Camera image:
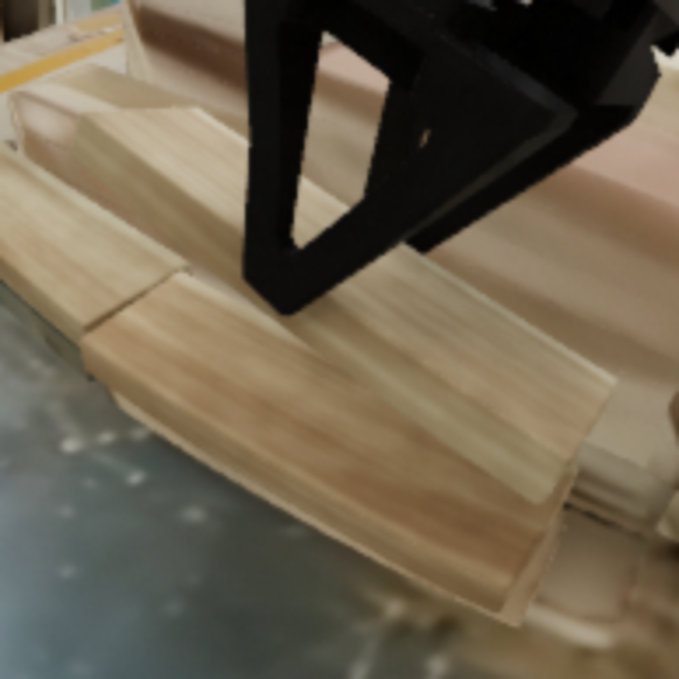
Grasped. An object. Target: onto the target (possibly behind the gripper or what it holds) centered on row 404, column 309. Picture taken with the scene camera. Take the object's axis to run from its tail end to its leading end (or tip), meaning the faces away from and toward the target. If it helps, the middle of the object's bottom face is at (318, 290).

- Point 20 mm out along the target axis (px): (309, 353)
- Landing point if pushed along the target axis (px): (317, 403)
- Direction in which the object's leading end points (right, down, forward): [-0.40, 0.87, 0.30]
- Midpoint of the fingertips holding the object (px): (325, 275)
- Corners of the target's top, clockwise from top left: (75, 339), (180, 268), (583, 460), (508, 592)
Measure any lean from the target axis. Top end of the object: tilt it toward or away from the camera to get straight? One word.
toward
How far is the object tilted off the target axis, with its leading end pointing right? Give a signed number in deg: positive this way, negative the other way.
-21
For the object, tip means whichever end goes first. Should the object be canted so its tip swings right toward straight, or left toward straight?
Right
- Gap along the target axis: 41 mm
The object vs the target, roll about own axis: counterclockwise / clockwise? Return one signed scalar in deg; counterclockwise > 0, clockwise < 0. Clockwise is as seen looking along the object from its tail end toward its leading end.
-1
